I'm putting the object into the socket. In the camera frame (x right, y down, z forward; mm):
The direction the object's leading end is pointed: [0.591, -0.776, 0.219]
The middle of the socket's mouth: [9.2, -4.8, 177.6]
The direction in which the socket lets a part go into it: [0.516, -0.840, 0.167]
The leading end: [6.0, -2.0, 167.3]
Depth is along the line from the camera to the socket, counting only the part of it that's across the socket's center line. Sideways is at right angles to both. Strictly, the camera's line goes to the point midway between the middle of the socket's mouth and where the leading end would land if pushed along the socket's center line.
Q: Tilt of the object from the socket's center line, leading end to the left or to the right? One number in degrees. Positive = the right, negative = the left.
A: +6
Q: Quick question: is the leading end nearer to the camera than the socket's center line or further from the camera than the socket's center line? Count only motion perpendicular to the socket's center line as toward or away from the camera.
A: nearer
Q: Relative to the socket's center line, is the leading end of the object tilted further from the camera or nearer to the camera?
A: further
